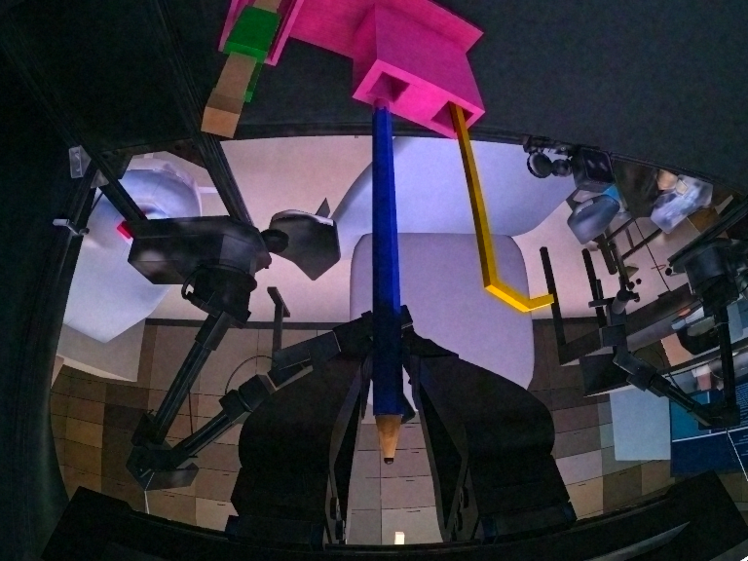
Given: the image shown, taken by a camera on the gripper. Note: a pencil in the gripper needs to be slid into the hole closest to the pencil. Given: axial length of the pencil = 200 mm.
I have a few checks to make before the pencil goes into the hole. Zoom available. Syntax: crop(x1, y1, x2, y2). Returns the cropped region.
crop(320, 40, 420, 140)
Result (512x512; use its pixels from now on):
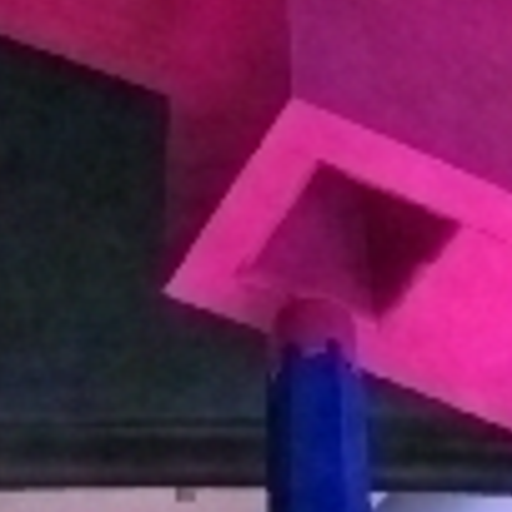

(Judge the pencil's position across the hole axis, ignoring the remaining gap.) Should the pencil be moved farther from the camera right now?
No

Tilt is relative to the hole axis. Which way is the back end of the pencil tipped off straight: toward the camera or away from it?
The back end is tipped toward the camera.

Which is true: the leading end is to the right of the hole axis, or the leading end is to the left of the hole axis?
left

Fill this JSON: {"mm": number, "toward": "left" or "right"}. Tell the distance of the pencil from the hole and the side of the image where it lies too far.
{"mm": 4.8, "toward": "left"}
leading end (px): (313, 327)
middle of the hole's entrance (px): (347, 248)
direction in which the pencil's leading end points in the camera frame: [0.00, -0.88, 0.48]
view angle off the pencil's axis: 34°
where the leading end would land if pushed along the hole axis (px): (311, 294)
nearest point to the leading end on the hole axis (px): (350, 280)
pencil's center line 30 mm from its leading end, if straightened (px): (321, 491)
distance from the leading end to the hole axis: 8.7 mm
